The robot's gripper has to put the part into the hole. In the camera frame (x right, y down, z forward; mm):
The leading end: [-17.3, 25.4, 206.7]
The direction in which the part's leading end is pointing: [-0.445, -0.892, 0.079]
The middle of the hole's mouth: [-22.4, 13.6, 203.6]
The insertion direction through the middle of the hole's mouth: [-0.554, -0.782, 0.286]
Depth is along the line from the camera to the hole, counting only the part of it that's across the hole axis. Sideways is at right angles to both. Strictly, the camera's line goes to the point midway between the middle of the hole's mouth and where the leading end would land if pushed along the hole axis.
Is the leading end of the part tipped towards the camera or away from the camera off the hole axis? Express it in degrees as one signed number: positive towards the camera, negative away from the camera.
13
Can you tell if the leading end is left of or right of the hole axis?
left
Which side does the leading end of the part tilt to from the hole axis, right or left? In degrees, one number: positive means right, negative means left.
7
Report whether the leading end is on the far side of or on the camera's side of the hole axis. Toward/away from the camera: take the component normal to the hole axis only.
far side
